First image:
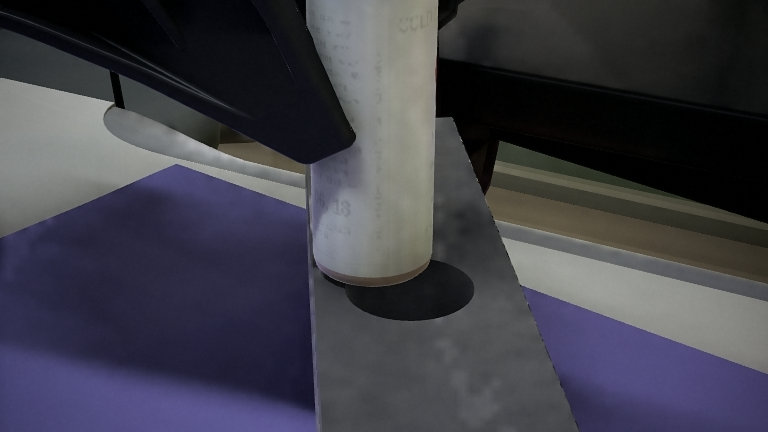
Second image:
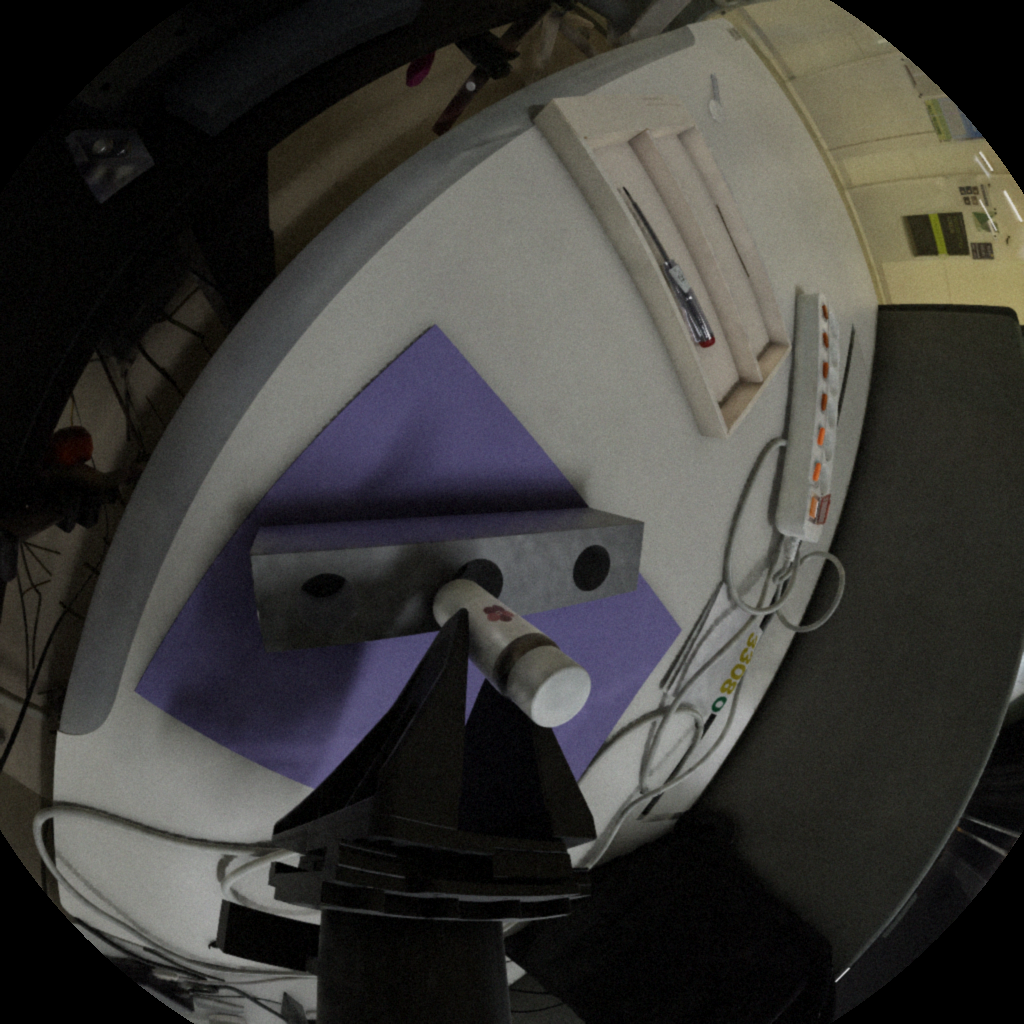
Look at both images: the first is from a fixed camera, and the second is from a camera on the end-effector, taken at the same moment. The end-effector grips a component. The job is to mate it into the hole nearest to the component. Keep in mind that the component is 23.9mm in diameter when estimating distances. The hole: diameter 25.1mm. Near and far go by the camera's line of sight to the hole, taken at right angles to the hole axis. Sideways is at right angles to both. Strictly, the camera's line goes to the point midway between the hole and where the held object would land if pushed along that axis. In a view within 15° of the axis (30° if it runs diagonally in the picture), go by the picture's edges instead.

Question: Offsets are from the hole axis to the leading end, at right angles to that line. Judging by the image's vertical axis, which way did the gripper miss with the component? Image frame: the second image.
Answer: Down
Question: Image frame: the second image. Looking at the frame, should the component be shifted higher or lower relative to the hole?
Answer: Higher
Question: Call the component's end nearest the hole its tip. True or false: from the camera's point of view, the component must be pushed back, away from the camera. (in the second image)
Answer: True
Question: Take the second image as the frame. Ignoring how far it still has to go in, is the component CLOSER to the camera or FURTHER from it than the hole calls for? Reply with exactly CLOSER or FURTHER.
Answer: CLOSER
